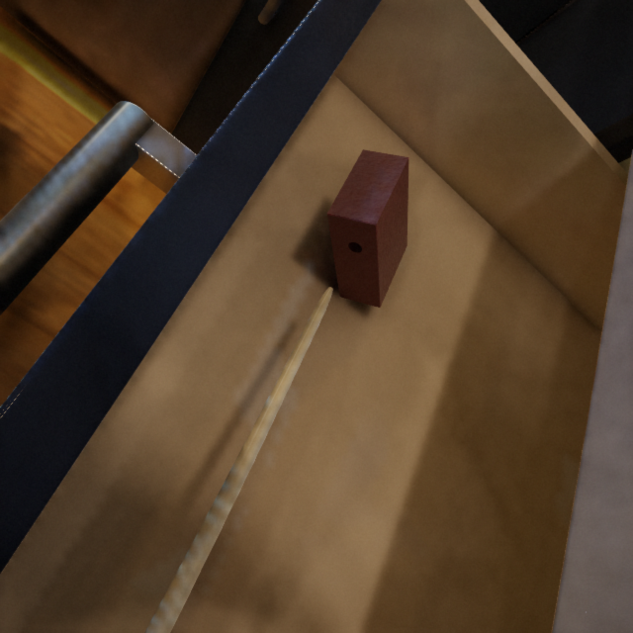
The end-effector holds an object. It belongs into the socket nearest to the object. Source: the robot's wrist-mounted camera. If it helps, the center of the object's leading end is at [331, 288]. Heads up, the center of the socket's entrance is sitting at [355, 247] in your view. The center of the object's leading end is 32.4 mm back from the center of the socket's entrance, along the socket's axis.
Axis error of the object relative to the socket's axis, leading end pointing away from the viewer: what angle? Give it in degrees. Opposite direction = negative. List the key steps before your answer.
If it were straight, the object would be seen about 58° from end-on
It's seen about 42° from end-on
Its tail end leans 58 - 42 = 16° toward the viewer, so its leading end points away from the viewer
=> 16
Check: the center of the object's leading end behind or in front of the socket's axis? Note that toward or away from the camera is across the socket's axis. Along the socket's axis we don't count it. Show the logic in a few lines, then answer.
Leading end at [331, 288], socket at [355, 247]
Gap along the axis ≈ 32.4 mm
Pushed straight in, it lands at [354, 242]
Its miss has a component of 4.4 px toward the viewer
Scale that way ≈ 1.15 px/mm
Offset = 4.4 / 1.15 = 3.8 mm
=> In front
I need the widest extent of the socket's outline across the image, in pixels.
15 px
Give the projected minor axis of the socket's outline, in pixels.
9 px
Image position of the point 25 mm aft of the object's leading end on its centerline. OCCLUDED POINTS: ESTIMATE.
[315, 319]
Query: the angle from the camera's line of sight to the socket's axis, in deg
53°
